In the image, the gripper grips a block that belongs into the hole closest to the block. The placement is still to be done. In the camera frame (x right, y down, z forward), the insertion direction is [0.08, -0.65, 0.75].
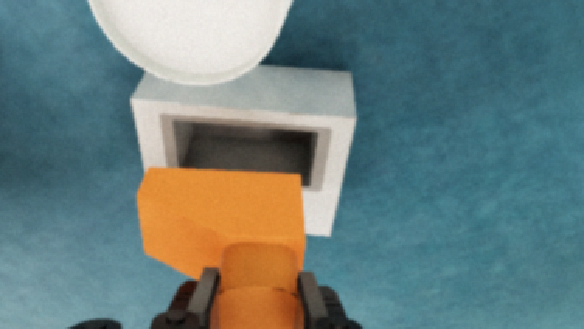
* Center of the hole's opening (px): (244, 155)
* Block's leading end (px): (224, 199)
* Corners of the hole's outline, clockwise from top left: (172, 119), (318, 132), (310, 187), (179, 175)
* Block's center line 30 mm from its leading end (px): (217, 251)
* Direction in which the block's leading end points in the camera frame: [0.01, -0.56, 0.83]
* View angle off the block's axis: 40.6°
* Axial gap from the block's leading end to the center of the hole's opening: 28 mm
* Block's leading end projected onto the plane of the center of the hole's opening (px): (233, 157)

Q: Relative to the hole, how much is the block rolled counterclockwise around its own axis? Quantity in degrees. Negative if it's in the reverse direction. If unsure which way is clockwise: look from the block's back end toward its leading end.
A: -0.2

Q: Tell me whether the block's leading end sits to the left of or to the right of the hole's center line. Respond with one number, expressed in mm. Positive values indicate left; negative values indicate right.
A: 5

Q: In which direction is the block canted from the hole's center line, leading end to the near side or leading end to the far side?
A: Far side

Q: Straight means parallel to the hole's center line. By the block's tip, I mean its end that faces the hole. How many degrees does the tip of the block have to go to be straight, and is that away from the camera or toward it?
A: 7.6°, toward the camera

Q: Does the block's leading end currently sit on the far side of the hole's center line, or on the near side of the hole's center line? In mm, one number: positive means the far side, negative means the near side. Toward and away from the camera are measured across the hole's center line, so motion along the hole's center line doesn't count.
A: 3

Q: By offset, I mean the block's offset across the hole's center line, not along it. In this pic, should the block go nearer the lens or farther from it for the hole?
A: Nearer
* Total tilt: 8.0°
